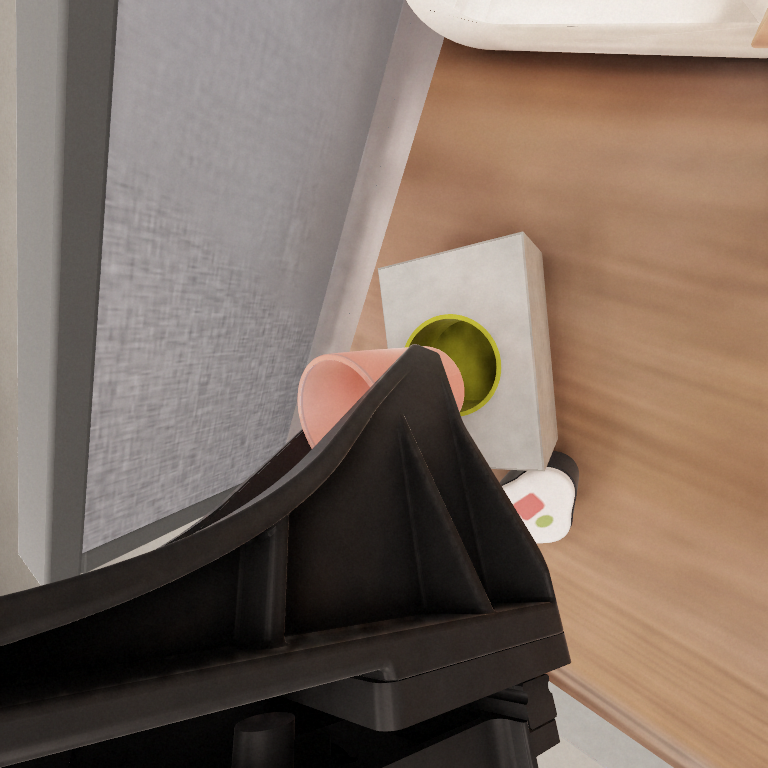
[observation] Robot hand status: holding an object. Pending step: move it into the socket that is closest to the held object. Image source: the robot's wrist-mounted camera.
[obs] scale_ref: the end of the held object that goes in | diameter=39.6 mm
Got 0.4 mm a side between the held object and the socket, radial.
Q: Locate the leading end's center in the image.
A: (431, 385)
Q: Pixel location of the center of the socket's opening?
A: (448, 367)
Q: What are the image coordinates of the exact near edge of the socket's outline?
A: (494, 351)
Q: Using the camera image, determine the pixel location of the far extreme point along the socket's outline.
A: (407, 380)
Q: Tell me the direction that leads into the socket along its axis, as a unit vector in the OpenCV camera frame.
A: [0.50, -0.14, 0.86]
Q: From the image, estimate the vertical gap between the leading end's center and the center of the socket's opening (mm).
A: 6.7 mm
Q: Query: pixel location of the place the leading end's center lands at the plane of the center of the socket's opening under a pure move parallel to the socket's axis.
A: (437, 383)
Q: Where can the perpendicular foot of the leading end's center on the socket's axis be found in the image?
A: (442, 368)
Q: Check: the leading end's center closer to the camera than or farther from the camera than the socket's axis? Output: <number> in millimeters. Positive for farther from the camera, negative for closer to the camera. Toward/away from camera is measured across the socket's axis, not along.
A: 6.7
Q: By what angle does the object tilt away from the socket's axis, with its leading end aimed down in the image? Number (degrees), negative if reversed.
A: -1.8
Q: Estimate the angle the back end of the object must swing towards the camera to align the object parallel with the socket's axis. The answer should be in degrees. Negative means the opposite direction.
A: 13.5
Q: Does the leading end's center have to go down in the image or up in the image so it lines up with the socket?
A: Up
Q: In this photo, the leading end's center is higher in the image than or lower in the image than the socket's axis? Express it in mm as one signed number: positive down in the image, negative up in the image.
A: 5.2
